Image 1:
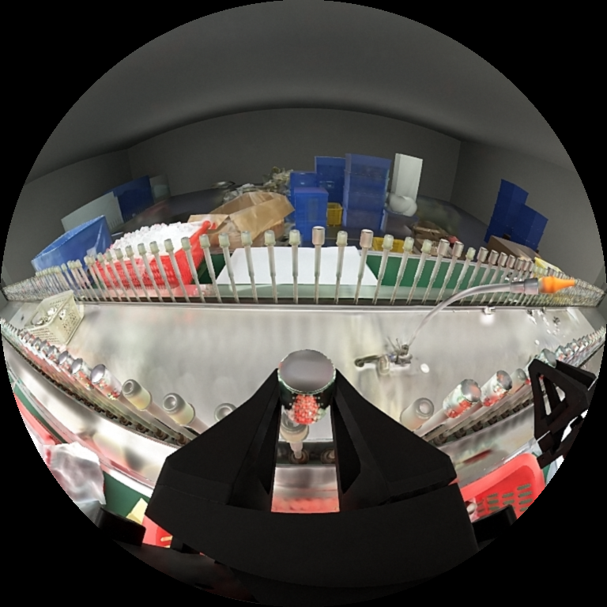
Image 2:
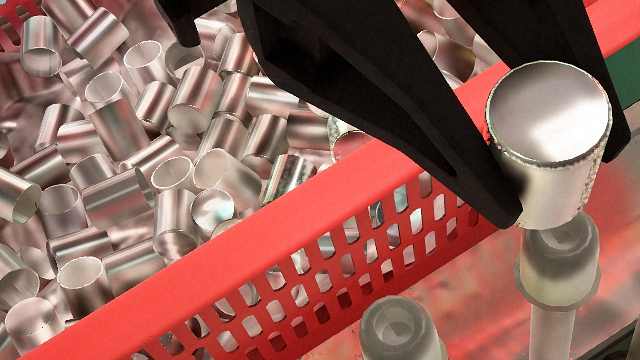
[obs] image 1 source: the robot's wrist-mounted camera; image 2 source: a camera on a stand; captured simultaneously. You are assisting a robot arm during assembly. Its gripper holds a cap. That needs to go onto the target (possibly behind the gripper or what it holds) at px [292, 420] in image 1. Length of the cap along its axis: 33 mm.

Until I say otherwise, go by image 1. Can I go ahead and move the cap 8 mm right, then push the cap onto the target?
Not yet. That move goes the wrong way. Tilt the cap's upper end 7° to the near side, pivoting on its leading end. Move the cap 8 mm left. Then guide it straight on.
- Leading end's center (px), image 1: (305, 403)
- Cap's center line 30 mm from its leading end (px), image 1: (306, 372)
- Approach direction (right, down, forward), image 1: [-0.01, 0.75, 0.66]
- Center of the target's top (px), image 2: (560, 230)
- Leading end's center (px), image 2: (535, 179)
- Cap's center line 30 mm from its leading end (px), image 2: (547, 115)
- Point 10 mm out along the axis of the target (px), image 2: (562, 212)
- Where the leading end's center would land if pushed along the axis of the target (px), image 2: (534, 247)
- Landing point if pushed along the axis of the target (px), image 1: (305, 420)

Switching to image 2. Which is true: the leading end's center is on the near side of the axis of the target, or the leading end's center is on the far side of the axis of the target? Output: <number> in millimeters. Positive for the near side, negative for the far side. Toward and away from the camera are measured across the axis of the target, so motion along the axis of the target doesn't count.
+5

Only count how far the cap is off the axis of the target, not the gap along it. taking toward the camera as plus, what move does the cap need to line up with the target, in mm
-5 mm
